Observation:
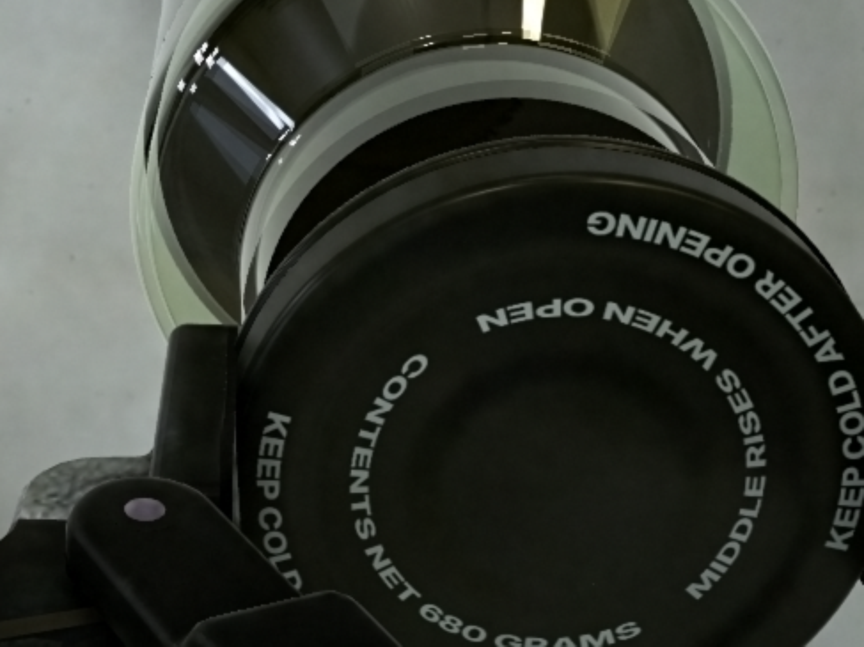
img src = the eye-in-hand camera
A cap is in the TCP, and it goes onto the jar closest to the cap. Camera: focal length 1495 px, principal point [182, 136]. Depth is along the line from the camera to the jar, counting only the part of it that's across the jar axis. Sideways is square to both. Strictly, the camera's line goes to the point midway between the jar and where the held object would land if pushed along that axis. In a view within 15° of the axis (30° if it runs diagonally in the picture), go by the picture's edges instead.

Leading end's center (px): [538, 435]
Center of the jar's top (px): [499, 324]
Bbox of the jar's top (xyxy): [239, 76, 760, 543]
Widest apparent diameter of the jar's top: 523 px
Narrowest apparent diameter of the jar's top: 456 px
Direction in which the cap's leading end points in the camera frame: [0.04, -0.34, 0.94]
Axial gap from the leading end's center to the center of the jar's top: 19.8 mm
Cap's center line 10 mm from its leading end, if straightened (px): [558, 489]
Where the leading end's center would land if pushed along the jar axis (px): [506, 345]
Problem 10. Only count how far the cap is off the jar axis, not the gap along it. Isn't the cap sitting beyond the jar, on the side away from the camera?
Yes
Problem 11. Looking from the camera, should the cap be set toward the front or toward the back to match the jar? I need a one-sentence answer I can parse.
It should be set toward the front.
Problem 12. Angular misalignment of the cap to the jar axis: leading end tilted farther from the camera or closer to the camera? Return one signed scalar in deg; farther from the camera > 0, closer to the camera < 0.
1
